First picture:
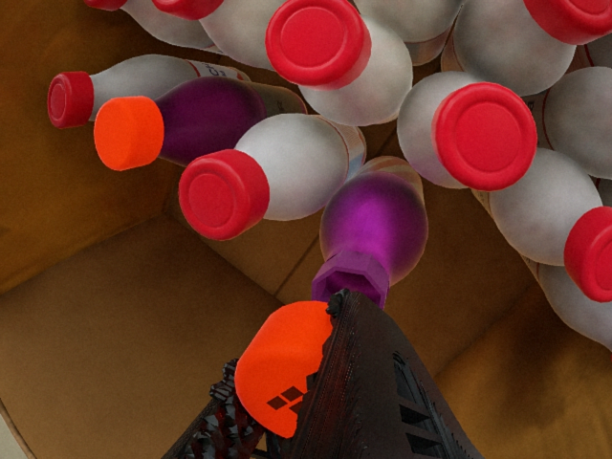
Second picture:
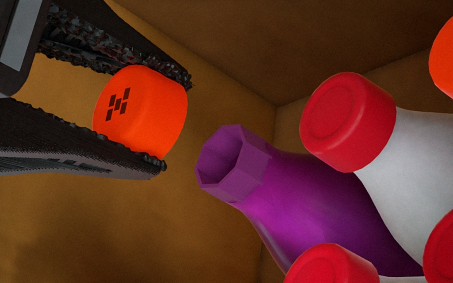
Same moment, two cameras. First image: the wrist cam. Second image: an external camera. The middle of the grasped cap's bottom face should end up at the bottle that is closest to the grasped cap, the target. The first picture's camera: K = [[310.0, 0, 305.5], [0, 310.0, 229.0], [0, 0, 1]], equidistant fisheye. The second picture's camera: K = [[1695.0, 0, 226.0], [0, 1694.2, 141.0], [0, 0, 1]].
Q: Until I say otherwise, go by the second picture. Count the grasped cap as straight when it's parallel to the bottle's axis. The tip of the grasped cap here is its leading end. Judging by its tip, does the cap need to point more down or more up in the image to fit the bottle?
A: down
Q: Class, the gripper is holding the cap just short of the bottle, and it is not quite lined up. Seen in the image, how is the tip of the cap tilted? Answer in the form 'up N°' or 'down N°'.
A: up 3.5°
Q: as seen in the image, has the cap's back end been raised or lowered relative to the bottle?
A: it's been lowered.
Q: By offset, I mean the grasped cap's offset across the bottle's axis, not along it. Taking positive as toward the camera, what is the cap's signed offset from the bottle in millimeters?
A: +2.9 mm
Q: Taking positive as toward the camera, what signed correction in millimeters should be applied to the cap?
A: -2.9 mm
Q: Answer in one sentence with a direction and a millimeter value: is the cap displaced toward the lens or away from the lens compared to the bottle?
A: It is displaced 2.9 mm toward the lens.
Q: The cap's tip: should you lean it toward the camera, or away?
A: toward
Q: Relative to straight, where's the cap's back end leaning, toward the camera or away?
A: It's leaning toward the camera.
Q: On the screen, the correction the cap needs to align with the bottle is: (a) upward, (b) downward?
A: (a) upward
